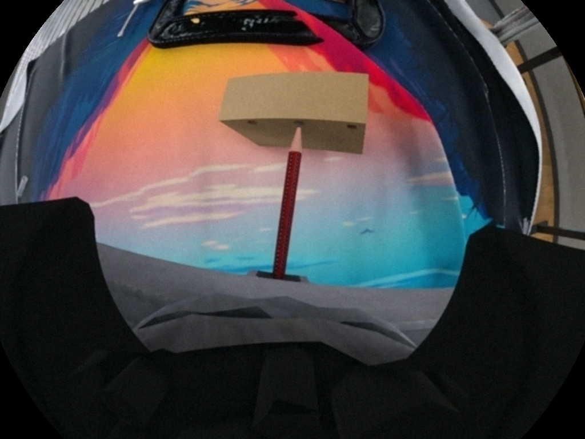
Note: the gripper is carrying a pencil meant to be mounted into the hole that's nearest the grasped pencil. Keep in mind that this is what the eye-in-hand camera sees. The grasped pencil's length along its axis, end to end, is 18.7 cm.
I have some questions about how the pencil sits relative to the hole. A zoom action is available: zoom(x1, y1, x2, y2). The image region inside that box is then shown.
zoom(260, 80, 360, 180)
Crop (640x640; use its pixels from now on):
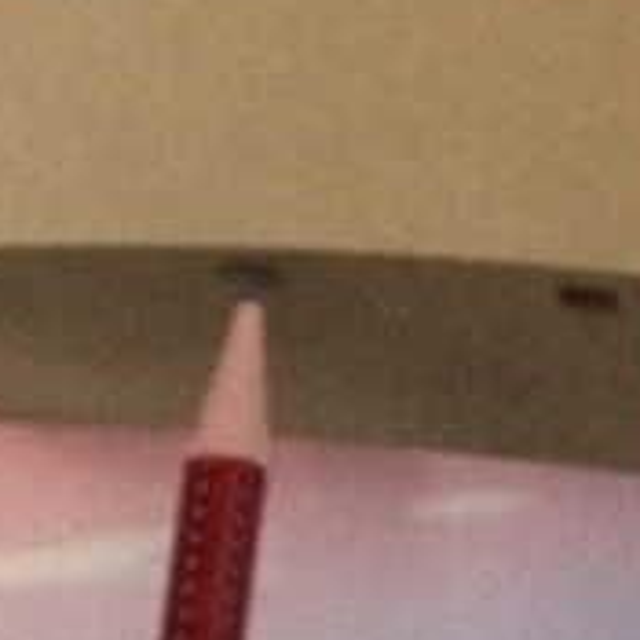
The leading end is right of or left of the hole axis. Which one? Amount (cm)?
right, 0.02 cm
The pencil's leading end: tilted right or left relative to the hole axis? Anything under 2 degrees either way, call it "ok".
ok
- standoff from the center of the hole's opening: 0.17 cm
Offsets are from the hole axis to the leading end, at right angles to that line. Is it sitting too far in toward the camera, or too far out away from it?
Too far in toward the camera
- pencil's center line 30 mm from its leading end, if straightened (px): (208, 587)
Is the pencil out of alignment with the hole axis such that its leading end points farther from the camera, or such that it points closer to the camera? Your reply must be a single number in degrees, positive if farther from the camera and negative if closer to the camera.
-0.7
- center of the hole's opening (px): (252, 275)
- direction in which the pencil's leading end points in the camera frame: [0.14, -0.99, -0.09]
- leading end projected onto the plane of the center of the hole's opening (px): (258, 247)
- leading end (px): (255, 264)
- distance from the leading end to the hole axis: 0.73 cm
